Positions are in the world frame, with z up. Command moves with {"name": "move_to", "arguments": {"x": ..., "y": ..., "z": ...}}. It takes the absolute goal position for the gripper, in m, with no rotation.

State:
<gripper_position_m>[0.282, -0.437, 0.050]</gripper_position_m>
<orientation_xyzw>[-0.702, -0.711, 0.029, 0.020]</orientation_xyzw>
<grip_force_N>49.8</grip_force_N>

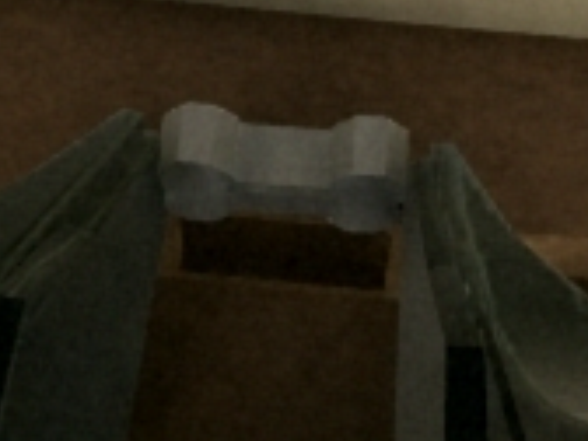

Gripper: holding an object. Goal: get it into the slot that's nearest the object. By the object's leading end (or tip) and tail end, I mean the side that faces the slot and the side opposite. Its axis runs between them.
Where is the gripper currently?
[0.282, -0.437, 0.050]
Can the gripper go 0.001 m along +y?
{"name": "move_to", "arguments": {"x": 0.282, "y": -0.436, "z": 0.050}}
